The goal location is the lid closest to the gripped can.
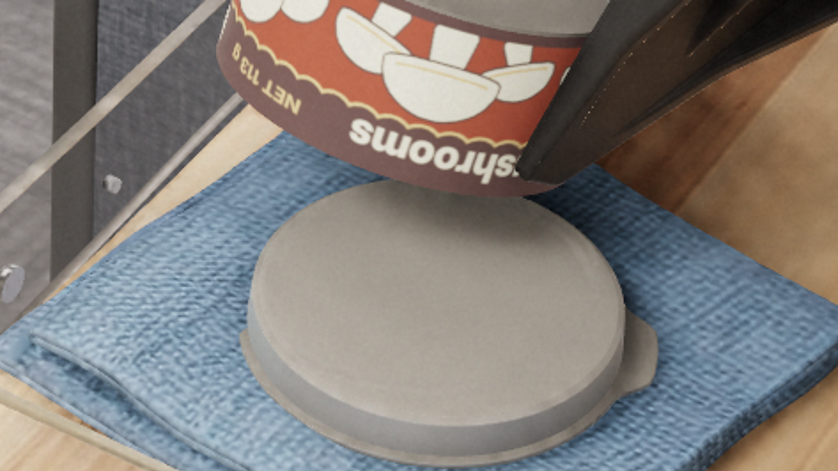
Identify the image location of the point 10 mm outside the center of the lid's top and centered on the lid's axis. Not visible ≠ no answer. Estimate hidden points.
[444, 247]

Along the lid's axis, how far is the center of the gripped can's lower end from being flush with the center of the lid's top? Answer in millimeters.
12.9 mm

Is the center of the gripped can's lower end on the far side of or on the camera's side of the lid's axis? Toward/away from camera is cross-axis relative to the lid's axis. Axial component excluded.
far side

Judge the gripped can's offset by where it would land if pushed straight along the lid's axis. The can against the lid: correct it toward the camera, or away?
toward the camera

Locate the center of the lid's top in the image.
[439, 293]

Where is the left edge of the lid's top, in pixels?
[250, 272]

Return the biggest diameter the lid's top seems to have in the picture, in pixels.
375 px

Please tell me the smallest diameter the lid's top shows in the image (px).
245 px

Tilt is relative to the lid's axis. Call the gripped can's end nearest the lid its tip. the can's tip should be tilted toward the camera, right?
no

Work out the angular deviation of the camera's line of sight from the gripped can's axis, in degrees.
68°

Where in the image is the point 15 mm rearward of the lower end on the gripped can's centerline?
[425, 23]

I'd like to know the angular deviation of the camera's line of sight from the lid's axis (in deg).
49°

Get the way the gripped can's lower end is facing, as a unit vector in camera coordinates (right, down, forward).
[-0.31, 0.86, 0.41]

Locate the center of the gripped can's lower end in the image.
[398, 101]

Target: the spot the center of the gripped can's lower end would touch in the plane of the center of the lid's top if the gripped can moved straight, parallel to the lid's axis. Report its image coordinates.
[392, 159]

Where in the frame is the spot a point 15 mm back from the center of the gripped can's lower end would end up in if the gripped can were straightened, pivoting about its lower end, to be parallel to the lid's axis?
[405, 31]

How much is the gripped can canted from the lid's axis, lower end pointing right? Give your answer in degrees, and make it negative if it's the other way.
-12

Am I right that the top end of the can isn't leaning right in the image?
No
